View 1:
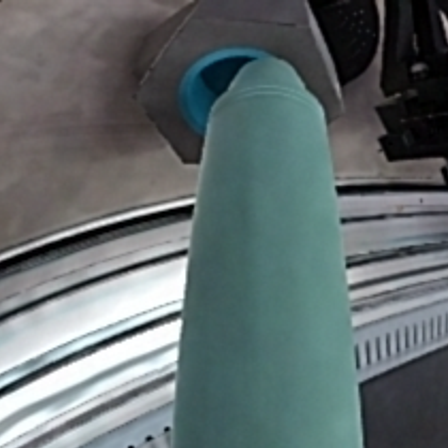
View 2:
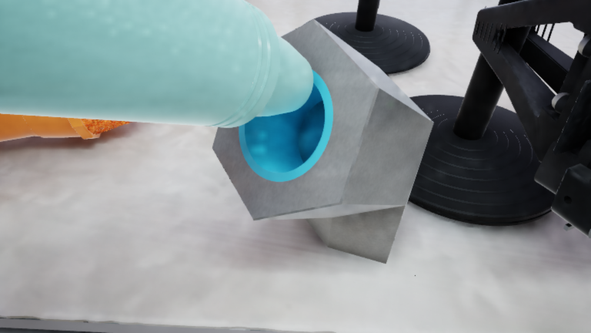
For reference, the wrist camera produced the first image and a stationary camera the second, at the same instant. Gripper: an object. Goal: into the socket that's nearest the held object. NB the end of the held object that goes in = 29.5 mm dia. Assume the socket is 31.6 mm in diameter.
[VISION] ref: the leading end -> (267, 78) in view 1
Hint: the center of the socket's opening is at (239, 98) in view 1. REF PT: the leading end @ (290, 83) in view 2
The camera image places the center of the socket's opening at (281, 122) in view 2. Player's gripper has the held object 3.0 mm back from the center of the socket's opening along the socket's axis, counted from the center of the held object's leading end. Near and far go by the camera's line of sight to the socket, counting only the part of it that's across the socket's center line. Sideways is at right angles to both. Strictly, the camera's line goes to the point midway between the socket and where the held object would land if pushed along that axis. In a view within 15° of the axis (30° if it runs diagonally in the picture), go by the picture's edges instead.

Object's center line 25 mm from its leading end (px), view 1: (266, 119)
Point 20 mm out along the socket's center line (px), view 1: (234, 124)
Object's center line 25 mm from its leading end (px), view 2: (234, 67)
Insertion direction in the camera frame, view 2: [0.59, 0.09, 0.81]
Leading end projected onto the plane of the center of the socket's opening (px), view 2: (296, 86)
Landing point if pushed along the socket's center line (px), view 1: (267, 75)
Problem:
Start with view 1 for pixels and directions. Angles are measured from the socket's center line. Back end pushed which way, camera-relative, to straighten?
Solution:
Toward the camera.
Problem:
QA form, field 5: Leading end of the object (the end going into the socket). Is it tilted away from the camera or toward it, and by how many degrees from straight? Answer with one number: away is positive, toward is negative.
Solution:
-7°
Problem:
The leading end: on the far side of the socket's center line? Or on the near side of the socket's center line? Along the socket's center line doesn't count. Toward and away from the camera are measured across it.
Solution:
Near side
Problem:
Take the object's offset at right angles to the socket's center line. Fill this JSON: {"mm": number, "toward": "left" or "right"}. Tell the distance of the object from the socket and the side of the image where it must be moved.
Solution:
{"mm": 7, "toward": "left"}
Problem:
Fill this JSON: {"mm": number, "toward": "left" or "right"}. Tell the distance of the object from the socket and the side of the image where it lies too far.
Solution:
{"mm": 7, "toward": "right"}
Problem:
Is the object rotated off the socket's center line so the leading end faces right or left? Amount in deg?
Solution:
2 degrees left
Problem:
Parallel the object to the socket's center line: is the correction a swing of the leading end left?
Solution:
No
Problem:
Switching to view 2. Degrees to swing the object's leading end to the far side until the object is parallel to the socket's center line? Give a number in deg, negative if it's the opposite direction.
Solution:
-6
